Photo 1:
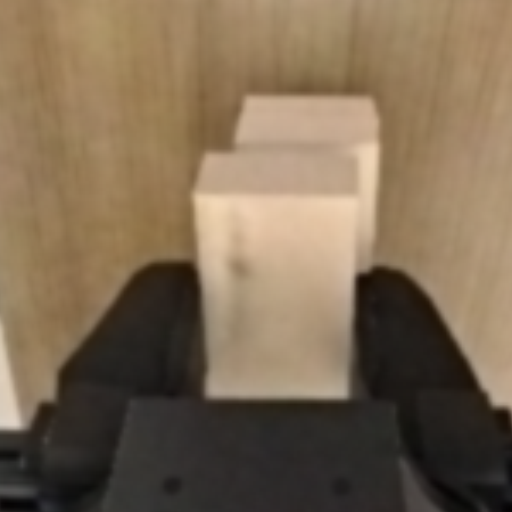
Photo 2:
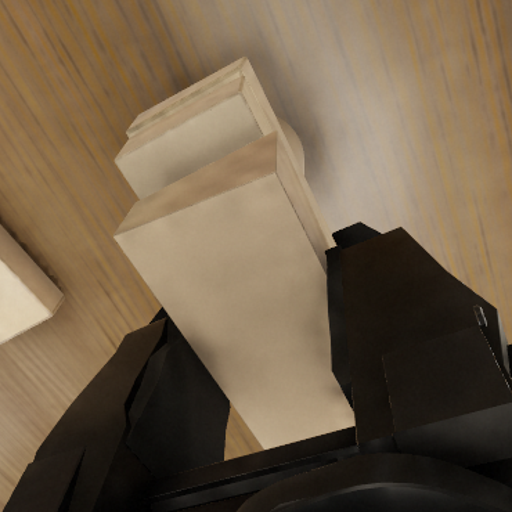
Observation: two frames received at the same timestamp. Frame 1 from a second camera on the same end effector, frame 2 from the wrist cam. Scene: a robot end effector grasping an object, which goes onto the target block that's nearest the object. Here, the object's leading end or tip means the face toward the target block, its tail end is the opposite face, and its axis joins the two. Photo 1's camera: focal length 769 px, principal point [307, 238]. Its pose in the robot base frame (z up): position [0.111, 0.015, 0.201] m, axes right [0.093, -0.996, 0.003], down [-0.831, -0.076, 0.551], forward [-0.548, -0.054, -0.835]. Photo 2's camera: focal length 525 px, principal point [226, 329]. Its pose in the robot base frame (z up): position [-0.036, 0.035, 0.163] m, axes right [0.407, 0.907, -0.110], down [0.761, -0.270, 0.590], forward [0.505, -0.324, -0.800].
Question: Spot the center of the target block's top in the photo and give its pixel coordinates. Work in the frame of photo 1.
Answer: [306, 265]

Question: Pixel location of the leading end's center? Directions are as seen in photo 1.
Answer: [280, 285]

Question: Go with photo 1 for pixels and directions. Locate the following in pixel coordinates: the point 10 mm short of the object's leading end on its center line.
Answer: [278, 316]

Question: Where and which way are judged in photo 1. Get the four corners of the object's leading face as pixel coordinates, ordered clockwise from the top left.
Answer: [202, 151], [358, 154], [343, 393], [217, 391]

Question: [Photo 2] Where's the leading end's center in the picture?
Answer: [276, 302]

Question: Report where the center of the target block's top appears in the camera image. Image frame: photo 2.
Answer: [245, 251]

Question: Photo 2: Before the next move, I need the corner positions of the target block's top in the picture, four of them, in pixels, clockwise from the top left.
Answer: [110, 160], [239, 84], [361, 329], [249, 368]

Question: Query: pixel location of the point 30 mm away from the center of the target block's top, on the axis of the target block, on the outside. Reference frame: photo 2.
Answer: [231, 331]

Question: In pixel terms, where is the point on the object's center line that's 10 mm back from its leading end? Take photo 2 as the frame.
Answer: [275, 331]

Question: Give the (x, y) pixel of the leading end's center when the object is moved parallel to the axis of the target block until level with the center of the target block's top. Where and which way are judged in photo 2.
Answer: [279, 263]

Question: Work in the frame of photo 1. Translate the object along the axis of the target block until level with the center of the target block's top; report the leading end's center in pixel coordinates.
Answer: [282, 243]

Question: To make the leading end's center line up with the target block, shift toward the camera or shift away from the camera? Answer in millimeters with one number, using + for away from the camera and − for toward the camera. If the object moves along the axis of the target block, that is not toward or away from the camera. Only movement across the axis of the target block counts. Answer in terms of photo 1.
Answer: 6.0

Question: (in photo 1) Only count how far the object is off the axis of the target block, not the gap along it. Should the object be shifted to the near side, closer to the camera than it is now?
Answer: No

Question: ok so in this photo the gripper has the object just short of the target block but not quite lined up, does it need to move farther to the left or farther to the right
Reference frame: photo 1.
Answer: farther to the right

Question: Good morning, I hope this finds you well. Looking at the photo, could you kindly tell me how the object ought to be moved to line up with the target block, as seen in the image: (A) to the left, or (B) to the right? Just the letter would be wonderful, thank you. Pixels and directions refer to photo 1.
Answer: B

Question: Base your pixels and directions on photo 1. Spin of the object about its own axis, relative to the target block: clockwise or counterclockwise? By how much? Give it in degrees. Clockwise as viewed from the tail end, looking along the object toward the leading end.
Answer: clockwise, 1.0 degrees
